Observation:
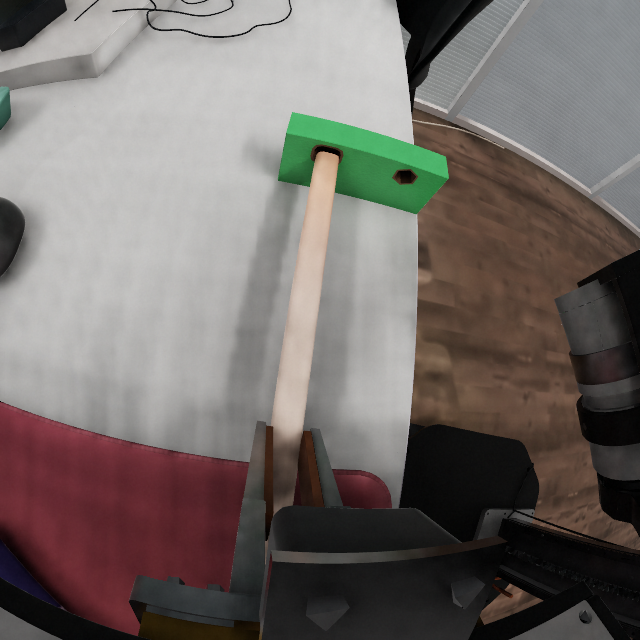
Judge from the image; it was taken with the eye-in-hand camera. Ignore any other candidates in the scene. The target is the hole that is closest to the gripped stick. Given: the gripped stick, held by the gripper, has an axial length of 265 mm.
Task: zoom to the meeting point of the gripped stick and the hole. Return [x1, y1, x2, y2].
[270, 100, 380, 210]
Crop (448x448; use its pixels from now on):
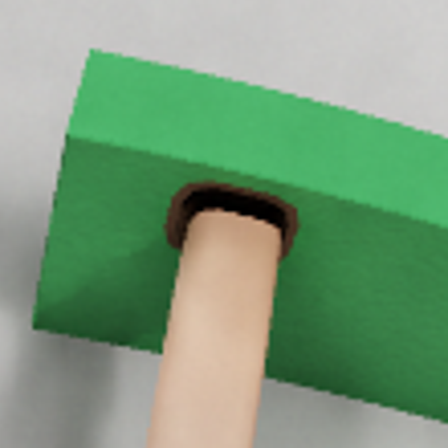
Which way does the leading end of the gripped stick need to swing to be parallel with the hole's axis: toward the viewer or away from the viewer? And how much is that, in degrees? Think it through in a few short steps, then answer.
If it were straight, the gripped stick would be seen about 46° from end-on
It's seen about 45° from end-on
Its rear end leans 46 - 45 = 1° toward the viewer, so its leading end points away from the viewer
Final answer: 1° toward
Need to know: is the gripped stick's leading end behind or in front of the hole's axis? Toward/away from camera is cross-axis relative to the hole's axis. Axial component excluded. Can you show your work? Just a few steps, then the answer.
Leading end at (232, 242), hole at (231, 226)
Gap along the axis ≈ 0.5 mm
Pushed straight in, it lands at (232, 239)
Its miss has a component of 13.3 px away from the viewer
Scale that way ≈ 4.72 px/mm
Offset = 13.3 / 4.72 = 2.8 mm
Final answer: Behind
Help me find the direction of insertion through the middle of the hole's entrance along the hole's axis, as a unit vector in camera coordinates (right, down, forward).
[0.11, -0.96, 0.27]
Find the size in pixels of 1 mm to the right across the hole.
7.1
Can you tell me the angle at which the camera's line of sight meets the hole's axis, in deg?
46
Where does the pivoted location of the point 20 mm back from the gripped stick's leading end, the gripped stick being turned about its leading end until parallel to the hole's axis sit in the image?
(217, 345)
